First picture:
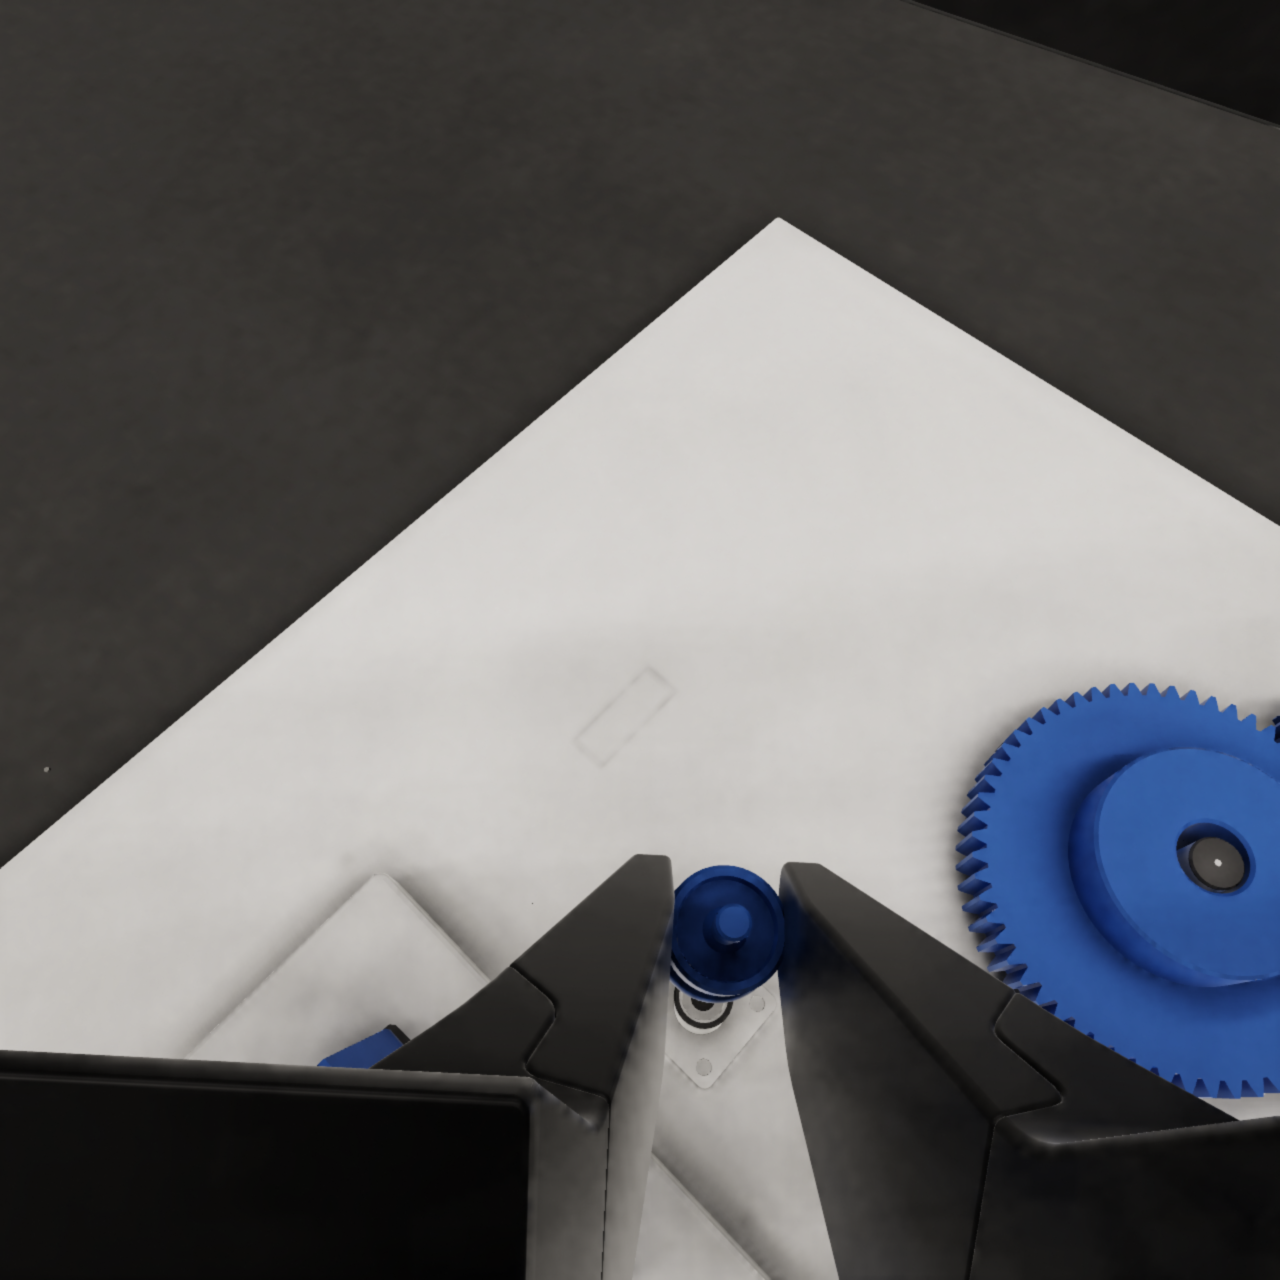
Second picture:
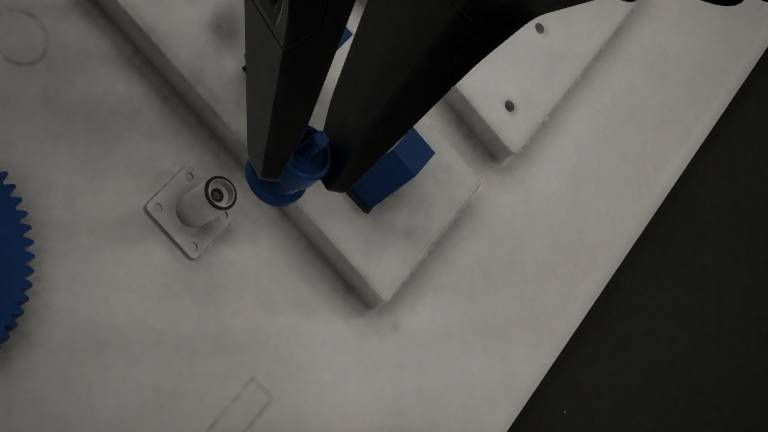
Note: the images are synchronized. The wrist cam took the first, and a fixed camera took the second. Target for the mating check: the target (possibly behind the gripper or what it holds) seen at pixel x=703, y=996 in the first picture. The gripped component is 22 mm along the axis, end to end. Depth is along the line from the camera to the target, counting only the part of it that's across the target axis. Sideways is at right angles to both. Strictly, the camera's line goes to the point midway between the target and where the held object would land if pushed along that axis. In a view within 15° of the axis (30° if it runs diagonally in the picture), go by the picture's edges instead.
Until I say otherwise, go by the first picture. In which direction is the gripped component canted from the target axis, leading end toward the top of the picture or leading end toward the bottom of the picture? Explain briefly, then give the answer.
Leading end at (714, 939)
20 mm back along its center line: (732, 923)
If it were straight, that would be at (722, 910)
The difference has a component of 13.4 px toward the bottom of the picture
At about 10.26 px/mm, that's 13.4 / 10.26 = 1.3 mm
Its tail end leans asin(1.3 / 20) = 4° that way, so its leading end points toward the top of the picture
So: Up
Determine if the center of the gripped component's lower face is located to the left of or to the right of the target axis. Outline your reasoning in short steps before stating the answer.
Leading end at (714, 939), target at (703, 996)
Gap along the axis ≈ 24.9 mm
Pushed straight on, it lands at (707, 964)
Its miss has a component of 4.3 px right
Scale that way ≈ 7.07 px/mm
Offset = 4.3 / 7.07 = 0.6 mm
So: Right
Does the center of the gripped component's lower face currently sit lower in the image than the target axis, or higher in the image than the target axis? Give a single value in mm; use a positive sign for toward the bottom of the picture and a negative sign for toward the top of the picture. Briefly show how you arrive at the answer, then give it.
Leading end at (714, 939), target at (703, 996)
Gap along the axis ≈ 24.9 mm
Pushed straight on, it lands at (707, 964)
Its miss has a component of 32.1 px toward the top of the picture
Scale that way ≈ 7.45 px/mm
Offset = 32.1 / 7.45 = 4.3 mm
So: -4.3
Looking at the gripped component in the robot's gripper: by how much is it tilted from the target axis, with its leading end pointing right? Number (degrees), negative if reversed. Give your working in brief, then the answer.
Leading end at (714, 939)
20 mm back along its center line: (732, 923)
If it were straight, that would be at (722, 910)
The difference has a component of 9.2 px right
At about 10.01 px/mm, that's 9.2 / 10.01 = 0.9 mm
Its tail end leans asin(0.9 / 20) = 3° that way, so its leading end points left
So: -3
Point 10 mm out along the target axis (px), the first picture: (705, 989)
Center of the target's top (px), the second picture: (221, 192)
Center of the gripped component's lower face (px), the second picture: (273, 177)
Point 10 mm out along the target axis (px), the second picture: (242, 179)
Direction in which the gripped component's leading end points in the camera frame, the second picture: [-0.51, 0.35, 0.79]
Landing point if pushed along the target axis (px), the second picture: (219, 209)
